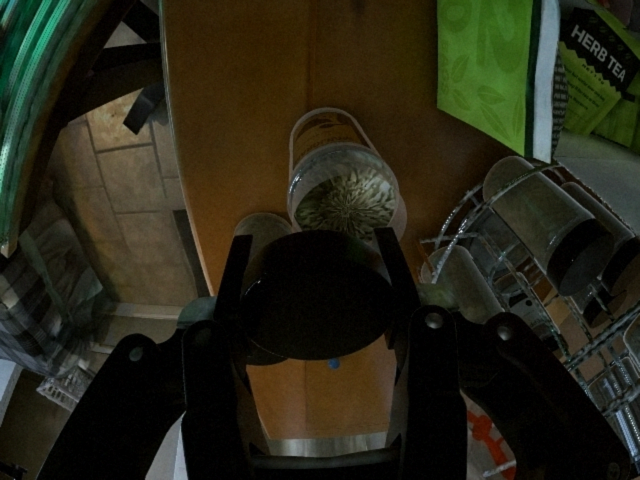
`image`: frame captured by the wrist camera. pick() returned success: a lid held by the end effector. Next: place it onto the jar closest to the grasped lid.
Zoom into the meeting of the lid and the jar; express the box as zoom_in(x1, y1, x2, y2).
zoom_in(140, 100, 420, 380)
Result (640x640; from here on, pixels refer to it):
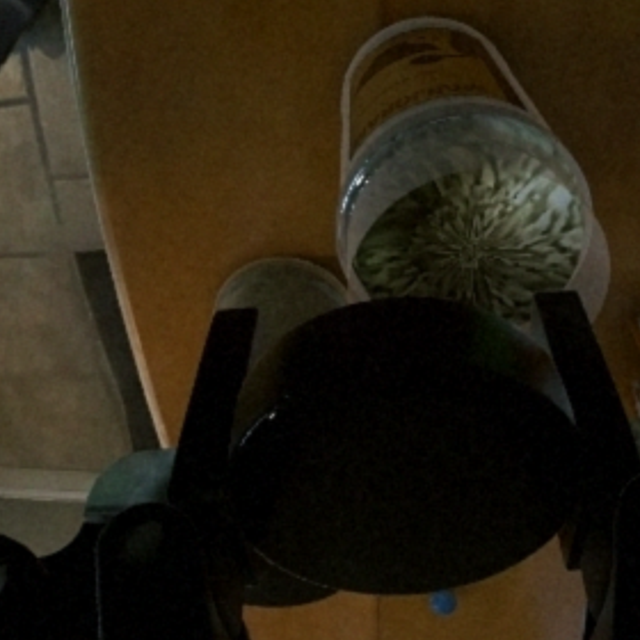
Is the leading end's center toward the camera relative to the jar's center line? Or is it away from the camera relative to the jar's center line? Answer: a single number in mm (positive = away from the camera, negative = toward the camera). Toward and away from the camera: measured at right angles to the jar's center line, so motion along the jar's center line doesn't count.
6.9
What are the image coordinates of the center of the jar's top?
(471, 251)
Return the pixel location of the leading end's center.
(401, 432)
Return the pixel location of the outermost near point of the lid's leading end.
(368, 298)
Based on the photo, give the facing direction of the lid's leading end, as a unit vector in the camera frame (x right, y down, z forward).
[-0.07, -0.59, 0.80]
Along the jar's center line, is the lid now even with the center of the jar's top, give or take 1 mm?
No
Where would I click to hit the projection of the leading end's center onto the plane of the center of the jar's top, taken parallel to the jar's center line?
(390, 300)
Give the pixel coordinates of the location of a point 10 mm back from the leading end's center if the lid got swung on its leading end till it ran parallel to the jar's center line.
(407, 491)
